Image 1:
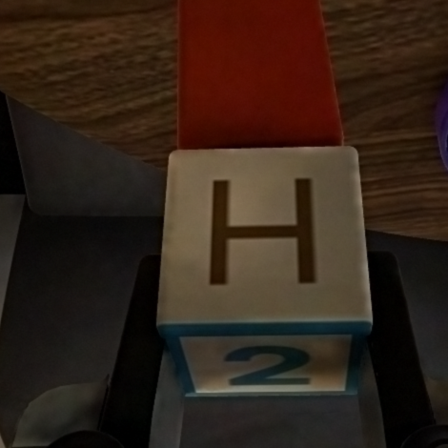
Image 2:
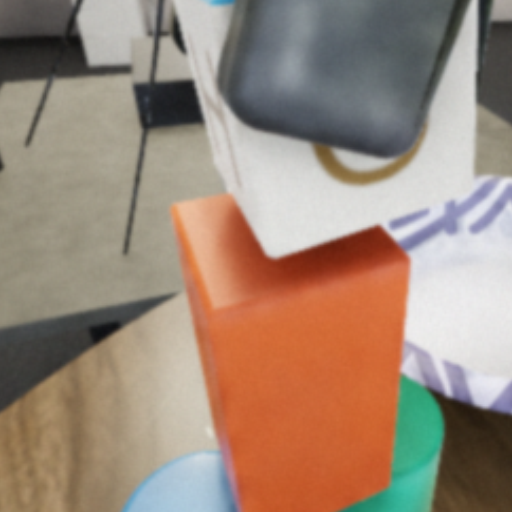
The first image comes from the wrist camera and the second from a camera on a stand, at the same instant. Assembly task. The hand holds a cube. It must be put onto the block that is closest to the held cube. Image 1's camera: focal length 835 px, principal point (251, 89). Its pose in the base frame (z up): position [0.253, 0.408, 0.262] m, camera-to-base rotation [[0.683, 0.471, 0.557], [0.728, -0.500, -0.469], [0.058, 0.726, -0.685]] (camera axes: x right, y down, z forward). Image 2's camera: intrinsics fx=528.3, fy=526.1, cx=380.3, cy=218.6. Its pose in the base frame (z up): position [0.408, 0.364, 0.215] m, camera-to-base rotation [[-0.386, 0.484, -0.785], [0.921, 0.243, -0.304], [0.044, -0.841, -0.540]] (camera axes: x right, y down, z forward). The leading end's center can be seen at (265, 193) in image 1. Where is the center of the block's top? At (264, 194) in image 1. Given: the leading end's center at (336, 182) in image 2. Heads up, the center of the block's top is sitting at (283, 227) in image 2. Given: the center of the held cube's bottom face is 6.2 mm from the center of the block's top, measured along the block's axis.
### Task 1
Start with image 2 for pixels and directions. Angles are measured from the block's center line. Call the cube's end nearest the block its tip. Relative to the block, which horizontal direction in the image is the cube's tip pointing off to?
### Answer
Right
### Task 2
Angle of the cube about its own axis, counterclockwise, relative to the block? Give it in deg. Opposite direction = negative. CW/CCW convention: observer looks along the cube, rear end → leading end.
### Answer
0
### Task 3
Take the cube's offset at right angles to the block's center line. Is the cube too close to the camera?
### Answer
No.
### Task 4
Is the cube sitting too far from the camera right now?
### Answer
Yes
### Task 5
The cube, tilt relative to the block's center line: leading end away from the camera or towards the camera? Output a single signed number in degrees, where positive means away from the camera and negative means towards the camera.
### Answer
-2
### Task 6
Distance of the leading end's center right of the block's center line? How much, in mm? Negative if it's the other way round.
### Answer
8.3
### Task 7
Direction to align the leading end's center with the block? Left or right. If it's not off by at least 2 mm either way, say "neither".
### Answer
left
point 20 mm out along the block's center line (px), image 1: (272, 288)
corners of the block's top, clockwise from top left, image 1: (176, 150), (345, 137), (341, 232), (193, 243)
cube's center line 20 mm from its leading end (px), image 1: (266, 301)
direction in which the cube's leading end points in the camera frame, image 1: [0.00, -0.79, 0.61]
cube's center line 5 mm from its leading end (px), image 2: (333, 153)
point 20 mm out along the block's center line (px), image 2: (275, 103)
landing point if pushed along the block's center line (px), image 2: (336, 216)
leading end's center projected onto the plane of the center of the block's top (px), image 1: (263, 165)
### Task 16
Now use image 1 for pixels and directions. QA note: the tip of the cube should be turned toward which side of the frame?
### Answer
Left
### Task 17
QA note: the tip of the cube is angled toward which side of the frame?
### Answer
Right
